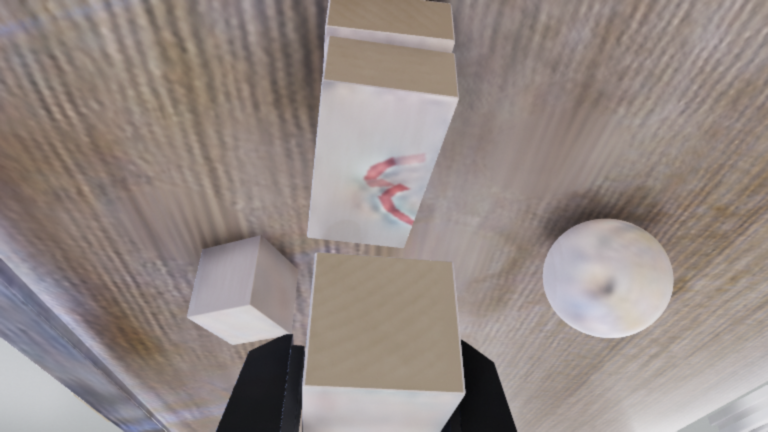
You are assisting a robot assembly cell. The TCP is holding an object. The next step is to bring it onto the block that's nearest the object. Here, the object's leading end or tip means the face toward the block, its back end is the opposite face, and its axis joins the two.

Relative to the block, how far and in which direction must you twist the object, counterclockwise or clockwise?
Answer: Twist it 2° clockwise.
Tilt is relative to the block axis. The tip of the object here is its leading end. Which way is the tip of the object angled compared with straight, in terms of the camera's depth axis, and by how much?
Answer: Away from the camera, 2°
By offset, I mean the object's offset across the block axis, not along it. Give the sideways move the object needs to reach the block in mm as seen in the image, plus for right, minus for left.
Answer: -2 mm
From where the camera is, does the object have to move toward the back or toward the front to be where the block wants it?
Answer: front
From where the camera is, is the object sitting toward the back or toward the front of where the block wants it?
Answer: back
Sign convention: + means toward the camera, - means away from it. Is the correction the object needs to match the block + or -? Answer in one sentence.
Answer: The correction is +.
